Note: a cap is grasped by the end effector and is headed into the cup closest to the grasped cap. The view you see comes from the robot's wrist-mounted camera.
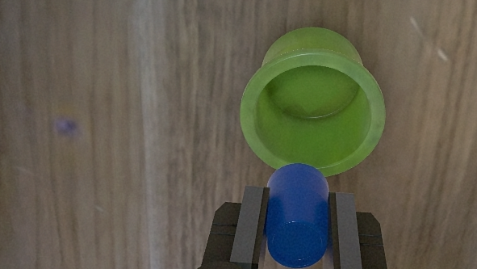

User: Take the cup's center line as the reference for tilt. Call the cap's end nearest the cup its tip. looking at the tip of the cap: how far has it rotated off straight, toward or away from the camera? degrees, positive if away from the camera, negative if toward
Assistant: +5°
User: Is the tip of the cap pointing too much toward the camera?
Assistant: No
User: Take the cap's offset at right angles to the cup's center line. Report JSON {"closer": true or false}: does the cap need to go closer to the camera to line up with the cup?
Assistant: {"closer": false}
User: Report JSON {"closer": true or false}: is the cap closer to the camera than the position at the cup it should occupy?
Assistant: {"closer": true}
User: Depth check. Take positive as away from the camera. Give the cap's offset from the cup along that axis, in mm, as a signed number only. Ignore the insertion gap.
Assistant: -2.7
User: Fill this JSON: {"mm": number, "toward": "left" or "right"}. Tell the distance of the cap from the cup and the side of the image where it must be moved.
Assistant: {"mm": 4.6, "toward": "right"}
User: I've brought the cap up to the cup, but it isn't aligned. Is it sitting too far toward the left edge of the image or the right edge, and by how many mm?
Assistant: The left edge, 4.6 mm
